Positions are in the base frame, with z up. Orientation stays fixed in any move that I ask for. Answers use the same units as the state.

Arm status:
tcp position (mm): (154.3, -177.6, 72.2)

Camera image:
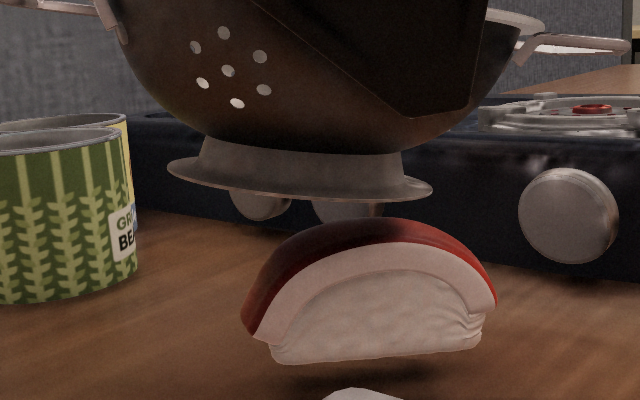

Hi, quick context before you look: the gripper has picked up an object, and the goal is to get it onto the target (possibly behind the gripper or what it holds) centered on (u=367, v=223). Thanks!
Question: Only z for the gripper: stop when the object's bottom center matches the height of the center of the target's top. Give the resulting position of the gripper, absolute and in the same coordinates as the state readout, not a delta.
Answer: (154.3, -177.6, 60.1)
